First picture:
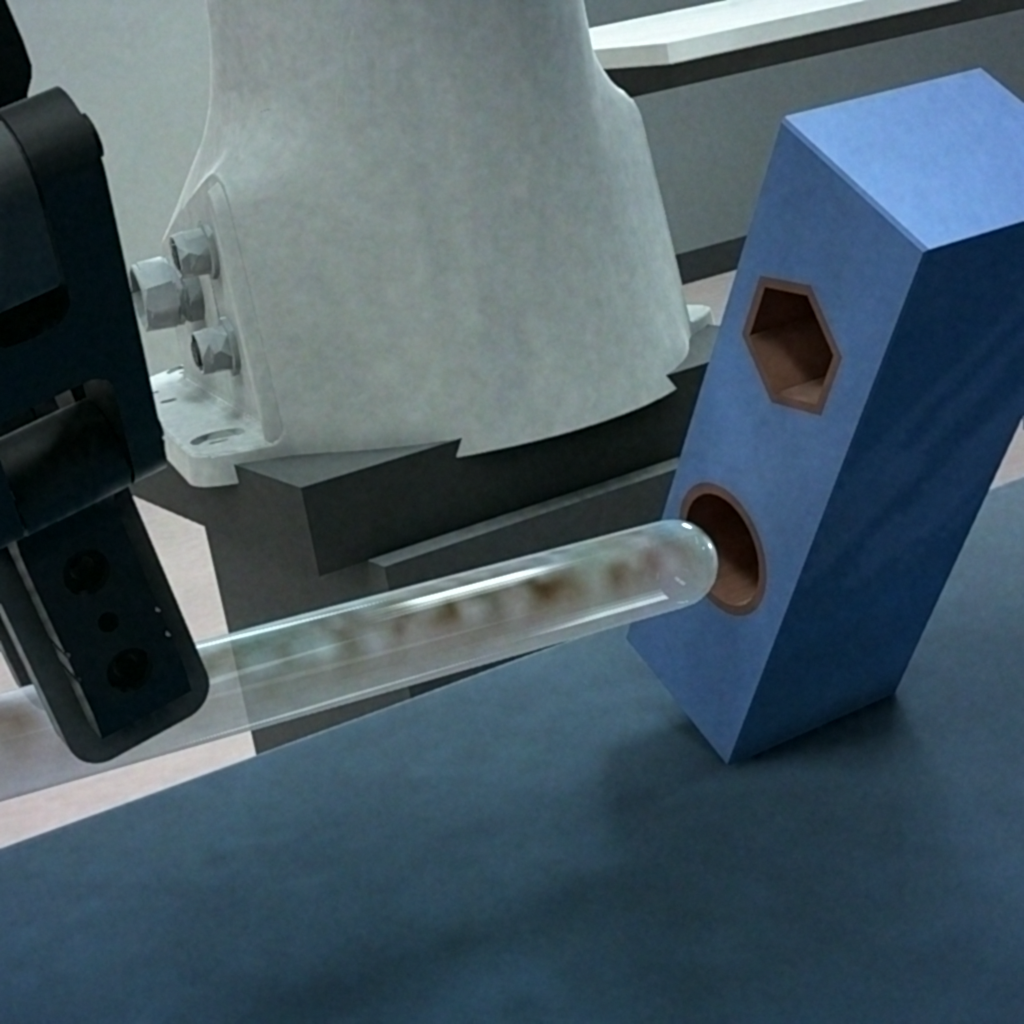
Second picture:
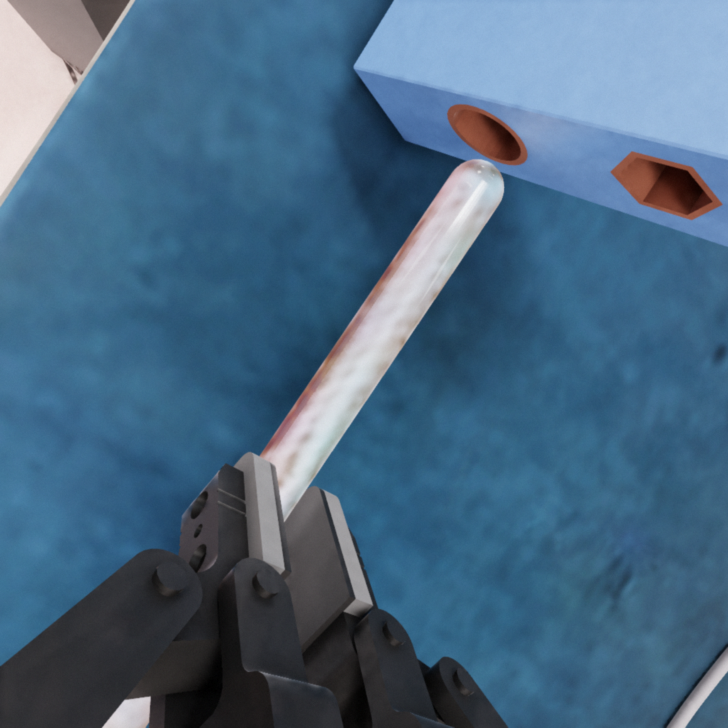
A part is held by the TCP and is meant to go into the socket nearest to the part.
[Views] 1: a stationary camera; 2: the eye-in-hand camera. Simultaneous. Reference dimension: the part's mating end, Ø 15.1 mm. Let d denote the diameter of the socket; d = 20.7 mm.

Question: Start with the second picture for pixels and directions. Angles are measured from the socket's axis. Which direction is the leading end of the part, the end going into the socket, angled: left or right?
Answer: right

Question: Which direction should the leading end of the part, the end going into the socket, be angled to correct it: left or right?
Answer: left

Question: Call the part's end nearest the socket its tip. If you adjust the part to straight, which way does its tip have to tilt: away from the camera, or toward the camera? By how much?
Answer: Toward the camera, 4.5 degrees

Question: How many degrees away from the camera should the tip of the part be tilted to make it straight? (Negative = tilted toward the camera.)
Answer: -4.5°

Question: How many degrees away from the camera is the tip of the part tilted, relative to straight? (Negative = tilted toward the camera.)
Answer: 4.5°

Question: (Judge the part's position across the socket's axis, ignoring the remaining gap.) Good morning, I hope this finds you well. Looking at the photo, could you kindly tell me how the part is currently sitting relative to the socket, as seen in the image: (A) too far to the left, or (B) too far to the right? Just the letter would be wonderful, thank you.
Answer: B

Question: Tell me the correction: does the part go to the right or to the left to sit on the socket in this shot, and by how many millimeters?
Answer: To the left, 5 millimeters

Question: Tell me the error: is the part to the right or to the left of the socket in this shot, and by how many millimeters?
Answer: To the right, 5 millimeters
